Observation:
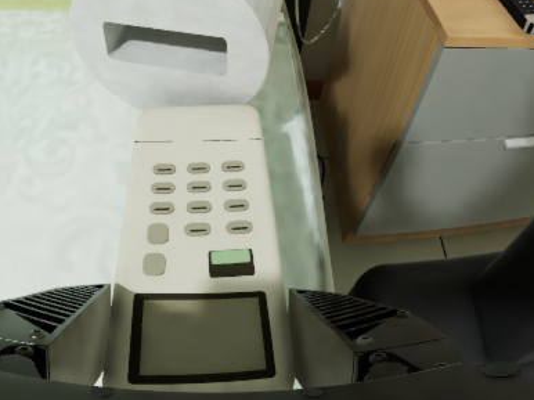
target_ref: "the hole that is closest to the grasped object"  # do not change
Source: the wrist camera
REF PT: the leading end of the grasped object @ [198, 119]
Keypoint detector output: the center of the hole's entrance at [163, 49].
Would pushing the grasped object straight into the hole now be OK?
Not yet. Swing the grasped object's tail end 11° left and 12° away from the camera, pivoting on its leading end. Move the grasped object 2.74 cm left and 2.78 cm toward the camera. Then slide it straight in.
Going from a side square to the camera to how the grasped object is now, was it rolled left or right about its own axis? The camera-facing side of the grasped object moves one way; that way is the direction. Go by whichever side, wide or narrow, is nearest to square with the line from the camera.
left
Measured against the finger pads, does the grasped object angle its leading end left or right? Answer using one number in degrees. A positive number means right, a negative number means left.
-1
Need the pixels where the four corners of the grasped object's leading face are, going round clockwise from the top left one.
[145, 104], [250, 101], [249, 133], [149, 136]
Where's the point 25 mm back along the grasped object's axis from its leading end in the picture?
[199, 155]
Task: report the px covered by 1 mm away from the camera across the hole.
1.6
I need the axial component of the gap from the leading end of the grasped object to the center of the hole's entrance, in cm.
0.74
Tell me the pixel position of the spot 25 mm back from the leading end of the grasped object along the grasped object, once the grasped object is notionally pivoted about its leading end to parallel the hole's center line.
[184, 159]
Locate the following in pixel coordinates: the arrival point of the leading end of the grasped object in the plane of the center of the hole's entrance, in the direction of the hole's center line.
[202, 108]
